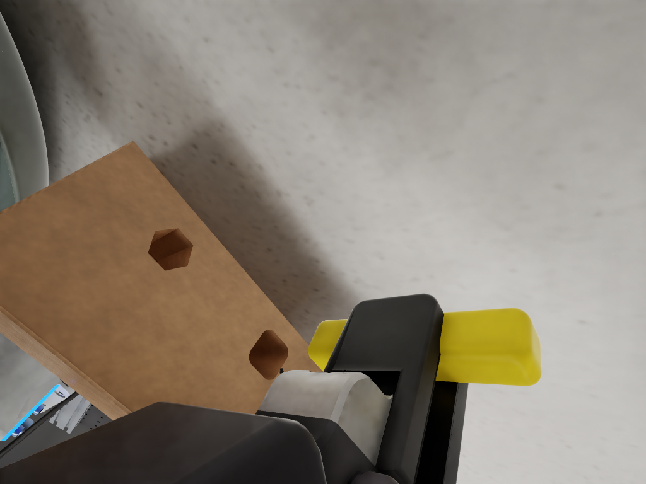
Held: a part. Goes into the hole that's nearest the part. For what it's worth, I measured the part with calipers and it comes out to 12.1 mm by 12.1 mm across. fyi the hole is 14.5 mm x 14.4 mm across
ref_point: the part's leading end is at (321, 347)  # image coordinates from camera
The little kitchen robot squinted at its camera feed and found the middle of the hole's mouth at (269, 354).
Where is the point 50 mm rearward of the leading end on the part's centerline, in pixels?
(519, 346)
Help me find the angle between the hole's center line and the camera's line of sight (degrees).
37°
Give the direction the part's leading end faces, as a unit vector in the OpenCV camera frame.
[-0.77, 0.19, 0.62]
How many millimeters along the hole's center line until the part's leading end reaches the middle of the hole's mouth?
35 mm
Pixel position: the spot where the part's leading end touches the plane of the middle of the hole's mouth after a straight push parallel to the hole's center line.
(250, 348)
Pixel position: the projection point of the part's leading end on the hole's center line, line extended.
(341, 354)
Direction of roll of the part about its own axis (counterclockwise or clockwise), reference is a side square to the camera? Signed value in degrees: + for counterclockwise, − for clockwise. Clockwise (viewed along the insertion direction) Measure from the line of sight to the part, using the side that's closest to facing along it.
-35
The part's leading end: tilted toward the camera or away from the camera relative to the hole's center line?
Toward
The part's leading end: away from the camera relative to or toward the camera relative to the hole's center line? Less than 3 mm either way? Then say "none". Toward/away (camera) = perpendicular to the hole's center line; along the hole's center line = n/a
Toward
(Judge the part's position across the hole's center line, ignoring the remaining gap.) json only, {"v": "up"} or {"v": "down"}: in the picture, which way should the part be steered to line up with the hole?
{"v": "down"}
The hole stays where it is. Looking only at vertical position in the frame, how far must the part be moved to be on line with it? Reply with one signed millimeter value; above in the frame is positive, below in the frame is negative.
-2 mm
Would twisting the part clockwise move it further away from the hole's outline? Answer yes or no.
No
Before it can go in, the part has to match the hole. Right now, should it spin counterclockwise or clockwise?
clockwise
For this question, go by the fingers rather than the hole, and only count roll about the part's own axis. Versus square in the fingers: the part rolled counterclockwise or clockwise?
Counterclockwise
